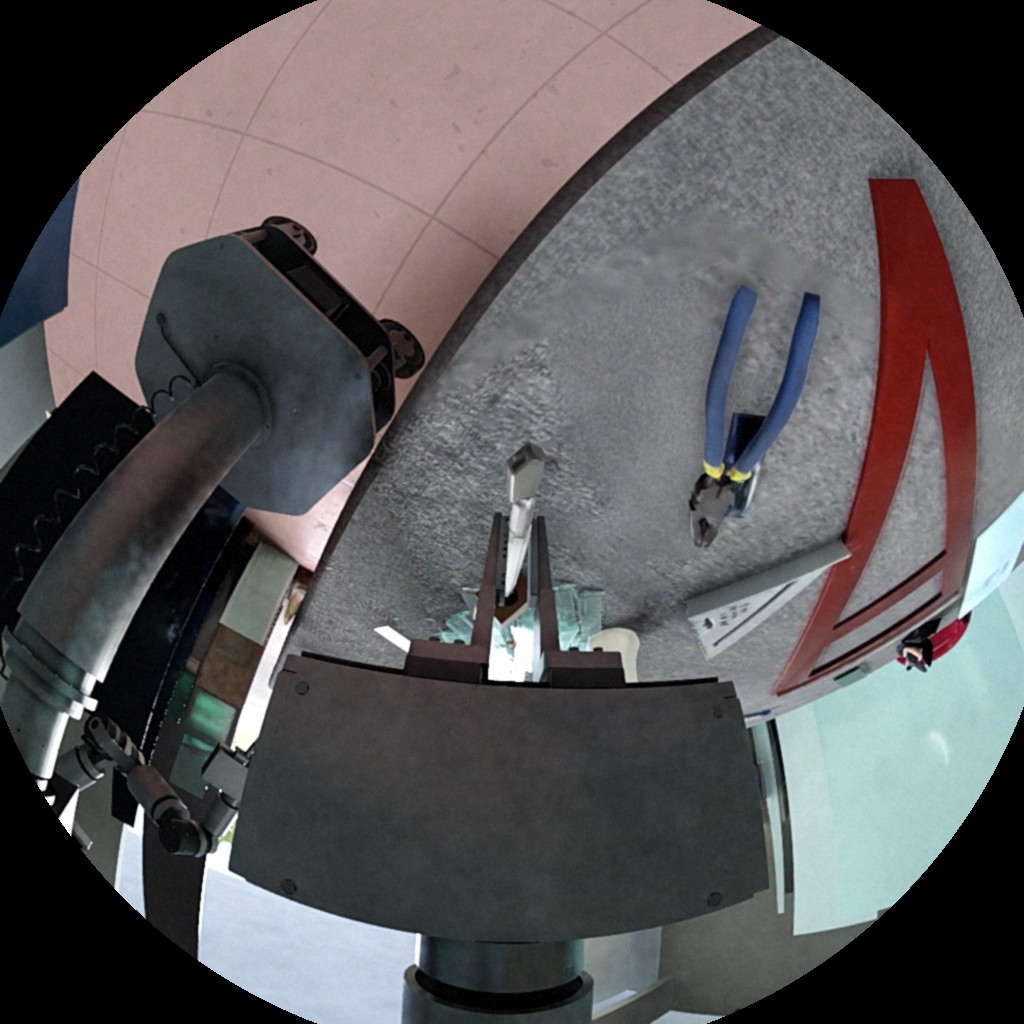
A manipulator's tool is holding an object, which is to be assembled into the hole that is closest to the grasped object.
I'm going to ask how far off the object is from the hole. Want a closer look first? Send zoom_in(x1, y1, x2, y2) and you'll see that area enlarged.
zoom_in(460, 550, 560, 650)
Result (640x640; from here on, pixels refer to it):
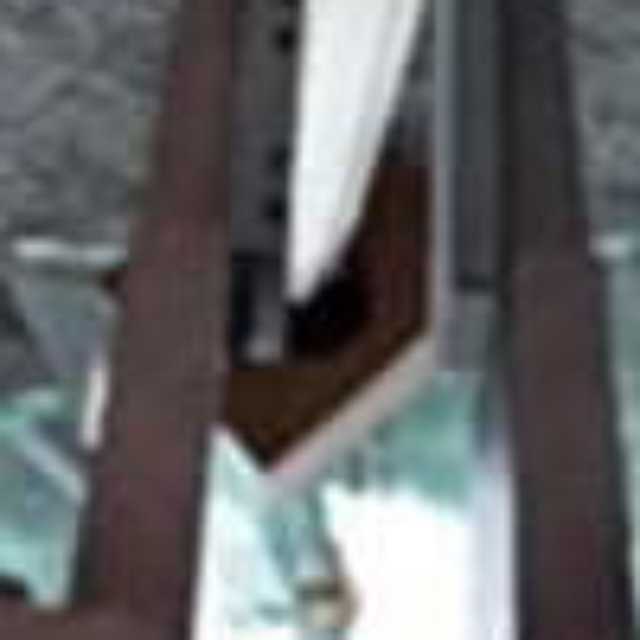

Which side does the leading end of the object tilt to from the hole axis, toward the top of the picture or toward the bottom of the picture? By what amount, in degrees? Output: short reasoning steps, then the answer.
Leading end at [292, 271]
50 mm back along its center line: [322, 128]
If it were straight, that would be at [270, 185]
The difference has a component of 58.5 px toward the top of the picture
At about 10.56 px/mm, that's 58.5 / 10.56 = 5.5 mm
Its back end leans asin(5.5 / 50) = 6° that way, so its leading end points toward the bottom of the picture
=> 6 degrees down
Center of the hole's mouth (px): [305, 291]
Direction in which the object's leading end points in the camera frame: [-0.07, 0.46, 0.88]

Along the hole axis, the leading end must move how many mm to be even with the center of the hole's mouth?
Hard to tell from nearly end-on: about 0 to 13 mm. A side view would help.
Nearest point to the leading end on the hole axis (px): [304, 289]
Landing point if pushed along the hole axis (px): [292, 273]
